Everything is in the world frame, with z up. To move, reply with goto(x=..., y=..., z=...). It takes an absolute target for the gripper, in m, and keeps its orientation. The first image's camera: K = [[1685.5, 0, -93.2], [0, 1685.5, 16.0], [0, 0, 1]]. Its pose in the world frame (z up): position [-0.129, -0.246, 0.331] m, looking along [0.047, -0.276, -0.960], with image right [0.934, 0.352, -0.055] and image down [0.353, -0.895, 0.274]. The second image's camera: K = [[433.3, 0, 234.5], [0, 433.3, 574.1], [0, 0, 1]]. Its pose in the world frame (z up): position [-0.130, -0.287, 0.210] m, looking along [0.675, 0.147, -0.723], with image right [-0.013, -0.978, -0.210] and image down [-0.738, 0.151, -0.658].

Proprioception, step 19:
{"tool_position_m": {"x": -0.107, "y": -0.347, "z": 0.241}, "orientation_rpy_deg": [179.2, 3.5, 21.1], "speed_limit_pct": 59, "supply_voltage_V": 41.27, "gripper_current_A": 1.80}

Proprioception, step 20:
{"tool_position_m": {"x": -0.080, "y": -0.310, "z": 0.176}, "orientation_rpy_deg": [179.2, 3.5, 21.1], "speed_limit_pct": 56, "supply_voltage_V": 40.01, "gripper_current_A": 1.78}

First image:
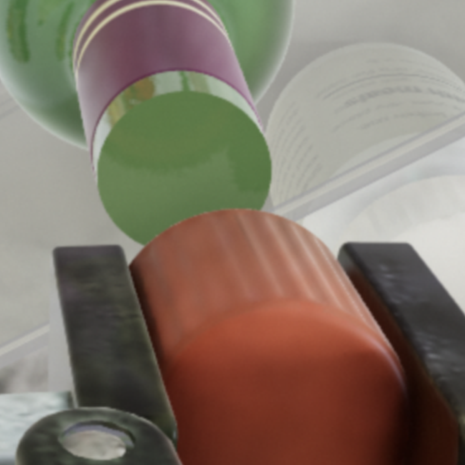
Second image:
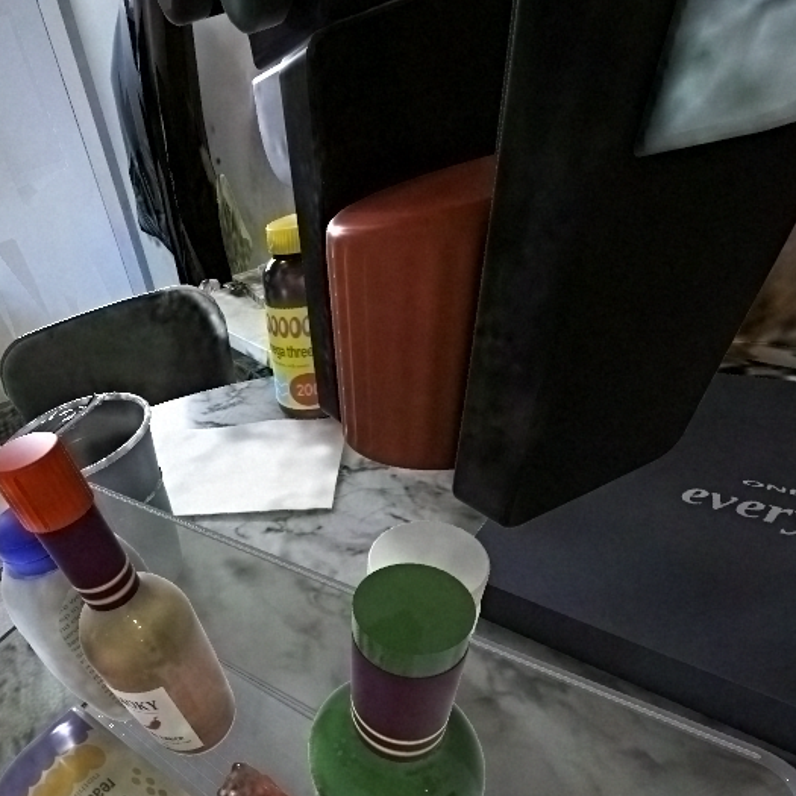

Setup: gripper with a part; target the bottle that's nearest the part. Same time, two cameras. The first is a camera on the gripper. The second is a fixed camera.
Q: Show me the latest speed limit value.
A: 56%
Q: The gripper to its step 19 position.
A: goto(x=-0.107, y=-0.347, z=0.241)
